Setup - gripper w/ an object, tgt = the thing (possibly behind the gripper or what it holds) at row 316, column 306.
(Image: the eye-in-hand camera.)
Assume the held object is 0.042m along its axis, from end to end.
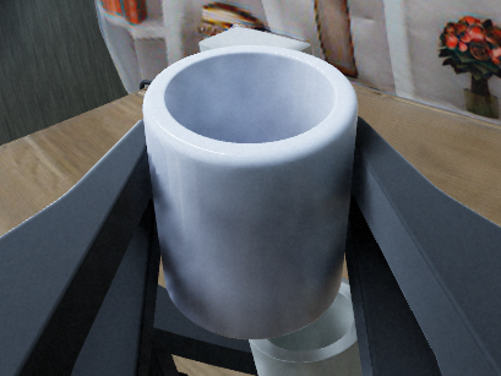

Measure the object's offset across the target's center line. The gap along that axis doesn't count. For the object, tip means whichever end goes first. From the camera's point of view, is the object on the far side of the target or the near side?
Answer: The near side
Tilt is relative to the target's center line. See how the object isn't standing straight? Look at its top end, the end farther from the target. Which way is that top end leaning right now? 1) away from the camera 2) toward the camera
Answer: 2
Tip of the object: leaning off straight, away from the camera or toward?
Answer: Away
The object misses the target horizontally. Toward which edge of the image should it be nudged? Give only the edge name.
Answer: right
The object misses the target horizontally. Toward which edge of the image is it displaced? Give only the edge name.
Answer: left
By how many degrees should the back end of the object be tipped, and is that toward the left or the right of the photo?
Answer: 8°, toward the left.
